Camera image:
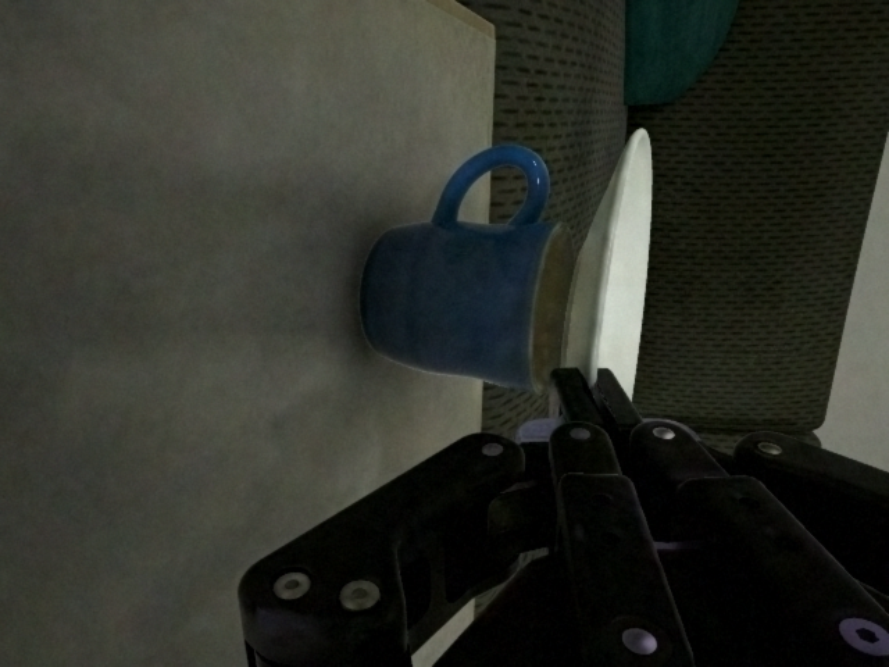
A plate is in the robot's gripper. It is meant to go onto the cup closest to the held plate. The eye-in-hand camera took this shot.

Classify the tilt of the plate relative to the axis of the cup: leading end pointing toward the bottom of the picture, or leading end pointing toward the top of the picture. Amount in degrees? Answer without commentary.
0°

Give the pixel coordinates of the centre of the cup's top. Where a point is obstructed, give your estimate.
(555, 309)

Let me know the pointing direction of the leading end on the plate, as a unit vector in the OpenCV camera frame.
[-0.92, -0.11, 0.37]

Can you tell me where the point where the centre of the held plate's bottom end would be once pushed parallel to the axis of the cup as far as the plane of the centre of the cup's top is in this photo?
(556, 328)

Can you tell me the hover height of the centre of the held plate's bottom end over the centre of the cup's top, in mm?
9.0 mm

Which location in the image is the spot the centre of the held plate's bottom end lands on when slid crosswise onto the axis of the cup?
(580, 312)

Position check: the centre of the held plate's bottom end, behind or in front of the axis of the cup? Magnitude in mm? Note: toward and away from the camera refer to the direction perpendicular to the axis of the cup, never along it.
Hard to tell from this view: probably between 0.0 mm and 10.0 mm behind. A closer look or another angle would help.

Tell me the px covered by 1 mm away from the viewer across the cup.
0.6

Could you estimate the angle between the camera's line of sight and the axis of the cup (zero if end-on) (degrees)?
78°
